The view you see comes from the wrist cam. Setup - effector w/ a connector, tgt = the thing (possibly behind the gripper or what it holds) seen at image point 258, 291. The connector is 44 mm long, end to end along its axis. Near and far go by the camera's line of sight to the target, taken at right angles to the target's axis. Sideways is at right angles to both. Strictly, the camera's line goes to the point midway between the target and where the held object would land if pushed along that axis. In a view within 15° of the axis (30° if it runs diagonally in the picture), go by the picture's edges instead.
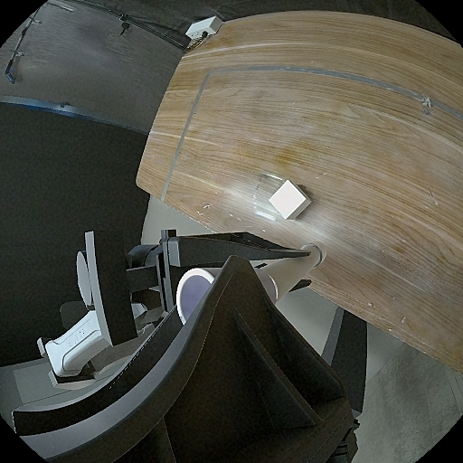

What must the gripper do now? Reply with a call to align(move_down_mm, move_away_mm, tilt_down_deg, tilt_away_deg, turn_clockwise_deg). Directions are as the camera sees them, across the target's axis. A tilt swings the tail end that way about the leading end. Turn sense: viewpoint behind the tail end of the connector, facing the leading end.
align(0.2, 0.3, 11, 0, 0)
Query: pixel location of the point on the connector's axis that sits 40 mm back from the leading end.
(203, 303)
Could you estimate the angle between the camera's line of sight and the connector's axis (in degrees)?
35°
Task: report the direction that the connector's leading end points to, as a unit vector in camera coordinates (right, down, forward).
[0.65, 0.12, 0.75]
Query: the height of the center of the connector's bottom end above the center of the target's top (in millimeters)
8 mm
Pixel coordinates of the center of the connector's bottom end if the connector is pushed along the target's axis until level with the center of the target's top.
(258, 290)
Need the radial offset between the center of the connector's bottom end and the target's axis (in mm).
0 mm
